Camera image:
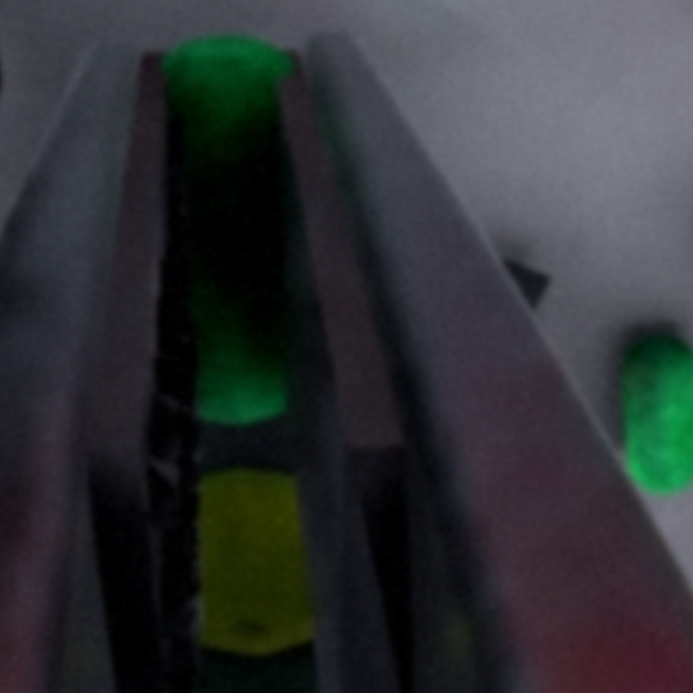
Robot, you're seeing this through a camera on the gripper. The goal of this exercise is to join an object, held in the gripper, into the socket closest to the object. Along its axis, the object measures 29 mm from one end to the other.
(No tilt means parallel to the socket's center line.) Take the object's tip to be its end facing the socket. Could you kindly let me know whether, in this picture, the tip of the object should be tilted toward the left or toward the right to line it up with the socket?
The tip should be tilted toward the left.

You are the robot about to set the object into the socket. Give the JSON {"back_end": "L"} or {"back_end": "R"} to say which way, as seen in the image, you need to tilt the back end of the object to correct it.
{"back_end": "R"}

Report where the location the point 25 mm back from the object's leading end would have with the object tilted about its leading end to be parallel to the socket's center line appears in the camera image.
[234, 104]

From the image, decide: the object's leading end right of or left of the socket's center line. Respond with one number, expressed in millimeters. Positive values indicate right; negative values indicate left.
-0.7

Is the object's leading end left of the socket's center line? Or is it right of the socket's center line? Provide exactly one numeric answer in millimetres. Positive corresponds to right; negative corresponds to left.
-0.7

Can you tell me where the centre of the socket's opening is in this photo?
[248, 554]

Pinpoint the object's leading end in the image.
[237, 403]

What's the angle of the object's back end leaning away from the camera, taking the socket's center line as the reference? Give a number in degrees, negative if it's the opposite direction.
4.4

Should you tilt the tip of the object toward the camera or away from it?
away

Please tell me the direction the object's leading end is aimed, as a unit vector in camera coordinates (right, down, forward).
[0.04, 0.91, 0.41]

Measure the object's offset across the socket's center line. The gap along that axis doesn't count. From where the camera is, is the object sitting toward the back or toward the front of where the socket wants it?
back

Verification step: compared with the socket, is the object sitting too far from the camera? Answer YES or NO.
YES

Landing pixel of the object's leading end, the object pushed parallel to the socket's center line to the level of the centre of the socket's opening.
[238, 469]

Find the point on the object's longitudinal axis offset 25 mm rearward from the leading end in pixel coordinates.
[224, 96]

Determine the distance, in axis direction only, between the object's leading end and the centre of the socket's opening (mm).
6.7 mm
